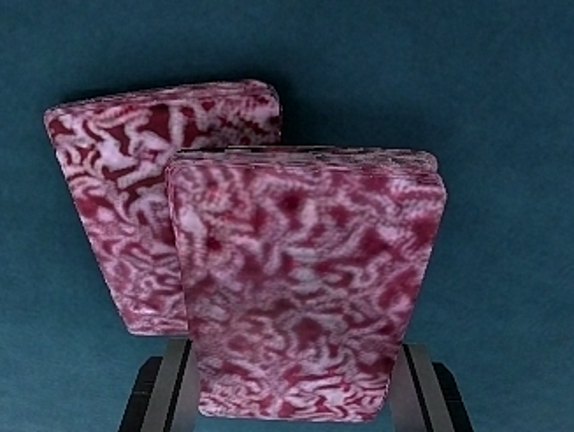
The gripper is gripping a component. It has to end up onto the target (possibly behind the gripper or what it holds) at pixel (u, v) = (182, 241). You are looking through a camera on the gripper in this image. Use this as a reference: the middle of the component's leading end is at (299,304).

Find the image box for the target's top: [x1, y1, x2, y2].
[41, 93, 288, 335]
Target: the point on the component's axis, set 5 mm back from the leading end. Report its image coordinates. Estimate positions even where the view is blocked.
(299,317)
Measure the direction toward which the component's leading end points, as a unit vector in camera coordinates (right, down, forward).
[0.01, -0.72, 0.69]
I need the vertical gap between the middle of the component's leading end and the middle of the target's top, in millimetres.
19.4 mm
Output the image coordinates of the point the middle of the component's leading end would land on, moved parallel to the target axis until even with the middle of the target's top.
(297,253)
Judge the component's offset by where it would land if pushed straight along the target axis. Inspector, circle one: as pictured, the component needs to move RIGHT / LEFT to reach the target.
Left
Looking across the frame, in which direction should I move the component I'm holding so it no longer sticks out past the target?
To the left.
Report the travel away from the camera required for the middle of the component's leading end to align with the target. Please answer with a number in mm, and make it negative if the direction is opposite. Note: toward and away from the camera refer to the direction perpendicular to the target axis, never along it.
-0.9
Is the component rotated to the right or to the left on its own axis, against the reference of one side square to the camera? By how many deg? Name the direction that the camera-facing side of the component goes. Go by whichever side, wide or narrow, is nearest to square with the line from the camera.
Right, 2 deg
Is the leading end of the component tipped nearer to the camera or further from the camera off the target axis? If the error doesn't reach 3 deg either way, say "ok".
Further
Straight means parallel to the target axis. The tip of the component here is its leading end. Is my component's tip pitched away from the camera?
Yes.
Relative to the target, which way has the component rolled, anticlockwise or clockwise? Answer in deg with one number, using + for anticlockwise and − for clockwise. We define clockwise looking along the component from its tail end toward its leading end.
-1
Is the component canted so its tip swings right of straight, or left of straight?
Right
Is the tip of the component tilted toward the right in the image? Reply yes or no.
yes
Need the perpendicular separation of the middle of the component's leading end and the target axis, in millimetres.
33.3 mm
